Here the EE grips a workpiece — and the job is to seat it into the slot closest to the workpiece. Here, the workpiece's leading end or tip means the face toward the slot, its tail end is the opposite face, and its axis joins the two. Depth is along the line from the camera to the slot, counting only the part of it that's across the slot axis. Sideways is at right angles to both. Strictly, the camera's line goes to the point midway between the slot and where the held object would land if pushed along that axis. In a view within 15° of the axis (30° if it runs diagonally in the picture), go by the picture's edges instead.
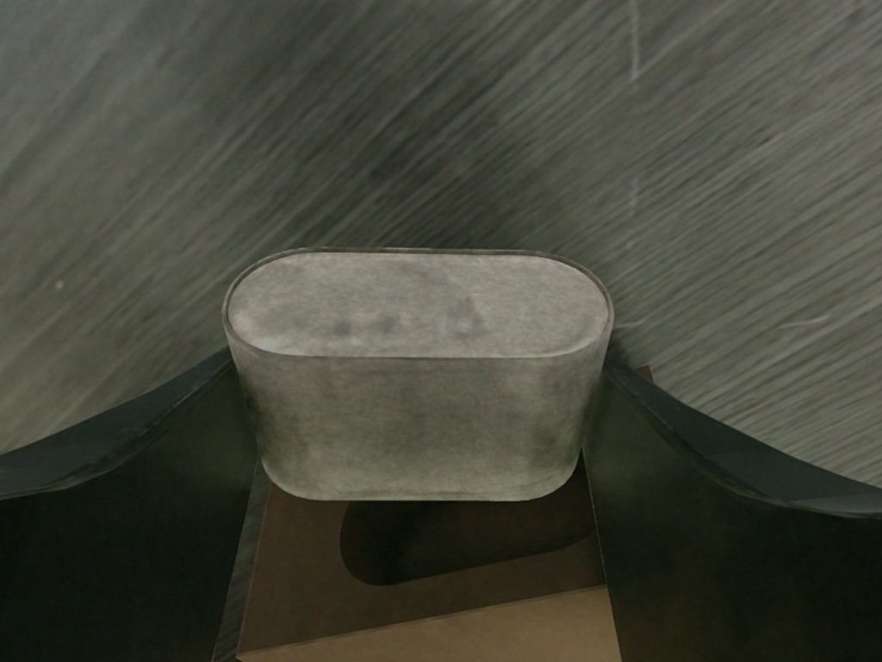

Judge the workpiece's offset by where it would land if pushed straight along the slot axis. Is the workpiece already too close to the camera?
No

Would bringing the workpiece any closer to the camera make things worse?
No

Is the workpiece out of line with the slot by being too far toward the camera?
No

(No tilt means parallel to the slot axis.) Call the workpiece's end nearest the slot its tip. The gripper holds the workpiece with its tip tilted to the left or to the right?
The tip is tilted to the left.

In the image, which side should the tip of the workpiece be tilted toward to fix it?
Right
